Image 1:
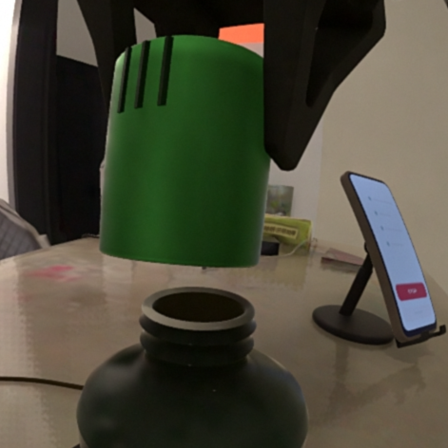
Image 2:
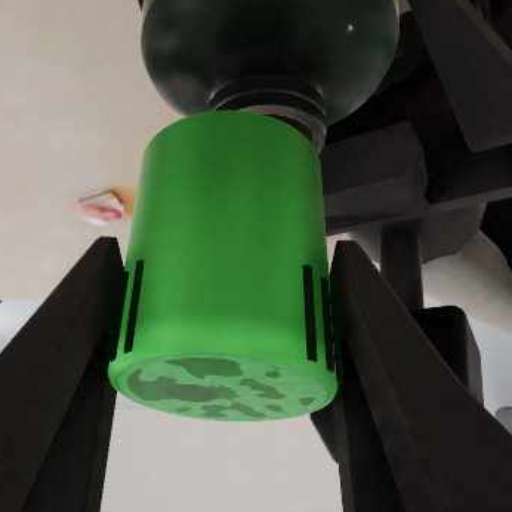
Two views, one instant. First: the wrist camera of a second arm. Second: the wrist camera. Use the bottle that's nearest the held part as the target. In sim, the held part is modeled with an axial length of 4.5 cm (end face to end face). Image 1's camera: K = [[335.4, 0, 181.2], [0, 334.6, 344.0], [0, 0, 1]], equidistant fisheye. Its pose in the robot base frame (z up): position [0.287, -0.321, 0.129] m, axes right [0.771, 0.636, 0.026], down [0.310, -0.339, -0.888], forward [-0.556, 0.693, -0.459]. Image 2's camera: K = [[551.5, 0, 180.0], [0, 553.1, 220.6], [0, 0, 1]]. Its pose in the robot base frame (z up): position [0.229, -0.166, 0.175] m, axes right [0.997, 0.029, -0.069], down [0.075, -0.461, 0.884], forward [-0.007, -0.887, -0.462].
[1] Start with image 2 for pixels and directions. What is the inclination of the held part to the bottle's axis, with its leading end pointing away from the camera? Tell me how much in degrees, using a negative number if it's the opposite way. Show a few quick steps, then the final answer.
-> If it were straight, the held part would be seen about 57° from end-on
It's seen about 51° from end-on
Its back end leans 57 - 51 = 6° toward the camera, so its leading end points away from the camera
Answer: +6
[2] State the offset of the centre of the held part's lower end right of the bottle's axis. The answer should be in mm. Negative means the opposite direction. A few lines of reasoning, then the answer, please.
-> Leading end at [229, 173], bottle at [265, 146]
Gap along the axis ≈ 9.2 mm
Pushed straight on, it lands at [230, 137]
Its miss has a component of 35.0 px left
Scale that way ≈ 4.67 px/mm
Offset = 35.0 / 4.67 = 7.5 mm
Answer: -7.5
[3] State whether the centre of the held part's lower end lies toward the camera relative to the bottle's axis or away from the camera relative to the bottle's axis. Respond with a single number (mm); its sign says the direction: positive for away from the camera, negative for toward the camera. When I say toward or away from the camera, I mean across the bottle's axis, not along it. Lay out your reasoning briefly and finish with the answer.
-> Image 2: leading end at [229, 173], bottle at [265, 146]
Image 1: leading end at [179, 254], bottle at [198, 302]
Let g be the gap along the axis, d the offset away from image 2's camera, and s the offset to the right in image 2
s ≈ -7.5 mm
In image 2 it looks 5.4 mm out along the axis: 0.81 g + 0.58 d + 0.02 s = 5.4
In image 1 it looks 10.9 mm out along the axis: 0.94 g - 0.3 d - 0.16 s = 10.9
Solving: g = 9.3 mm, d = -3.3 mm
Answer: -3.3
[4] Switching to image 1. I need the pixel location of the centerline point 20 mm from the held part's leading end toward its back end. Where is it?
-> [186, 169]
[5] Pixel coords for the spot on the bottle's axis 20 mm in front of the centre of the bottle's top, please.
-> [202, 211]
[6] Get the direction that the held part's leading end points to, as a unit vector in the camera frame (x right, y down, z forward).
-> [-0.09, 0.93, 0.37]
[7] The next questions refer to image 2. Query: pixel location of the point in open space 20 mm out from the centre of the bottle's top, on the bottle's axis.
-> [265, 228]
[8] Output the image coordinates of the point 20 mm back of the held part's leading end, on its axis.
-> [225, 257]
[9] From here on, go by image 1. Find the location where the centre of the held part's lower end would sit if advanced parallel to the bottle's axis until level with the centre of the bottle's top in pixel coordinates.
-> [178, 292]
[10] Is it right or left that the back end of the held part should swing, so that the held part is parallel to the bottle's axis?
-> left
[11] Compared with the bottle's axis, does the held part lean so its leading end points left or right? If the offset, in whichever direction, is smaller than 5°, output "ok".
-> ok
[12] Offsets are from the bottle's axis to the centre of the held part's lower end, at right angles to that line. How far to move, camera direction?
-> 6.6 mm toward the camera.
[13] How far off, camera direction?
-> 6.6 mm too far from the camera.
